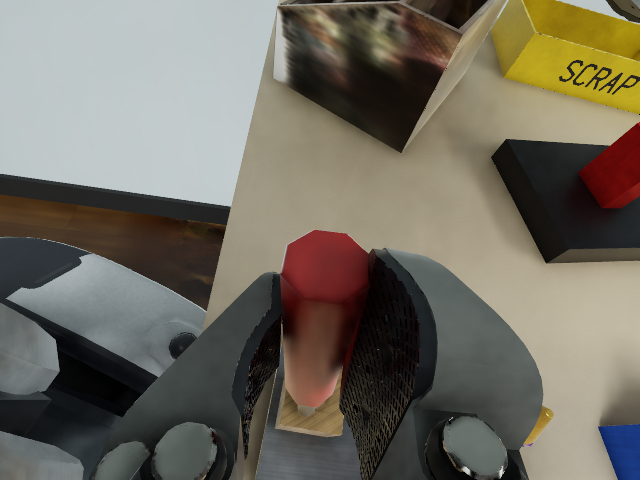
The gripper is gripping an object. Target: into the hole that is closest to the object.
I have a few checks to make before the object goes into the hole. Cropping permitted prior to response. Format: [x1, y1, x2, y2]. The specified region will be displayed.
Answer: [240, 340, 350, 450]
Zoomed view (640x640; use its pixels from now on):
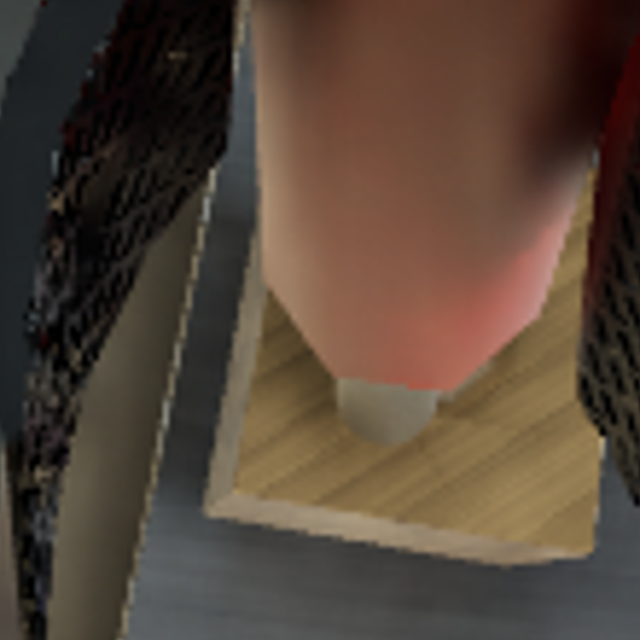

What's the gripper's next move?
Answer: Swing the object's tail end 7° right and 7° down in the image, pivoting on its leading end. Move the object 5 mm right and 5 mm up in the image. Then push it straight in.

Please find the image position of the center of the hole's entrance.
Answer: [440, 323]

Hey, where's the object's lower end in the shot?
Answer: [386, 389]

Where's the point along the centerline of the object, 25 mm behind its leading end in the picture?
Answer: [398, 305]

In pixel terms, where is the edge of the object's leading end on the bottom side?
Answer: [385, 447]

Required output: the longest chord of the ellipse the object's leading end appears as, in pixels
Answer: 112

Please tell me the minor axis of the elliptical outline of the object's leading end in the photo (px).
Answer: 103

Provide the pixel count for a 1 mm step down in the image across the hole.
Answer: 12.9

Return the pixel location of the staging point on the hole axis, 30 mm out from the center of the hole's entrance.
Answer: [511, 269]

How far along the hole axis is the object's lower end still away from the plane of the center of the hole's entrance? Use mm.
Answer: Can't tell exactly when looking along the axis: about 0 to 17 mm. A side view would settle it.

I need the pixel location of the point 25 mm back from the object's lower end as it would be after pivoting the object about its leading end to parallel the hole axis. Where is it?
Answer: [438, 354]

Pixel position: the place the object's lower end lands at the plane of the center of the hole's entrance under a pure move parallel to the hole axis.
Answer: [383, 392]

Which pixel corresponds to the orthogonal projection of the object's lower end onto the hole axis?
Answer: [444, 320]
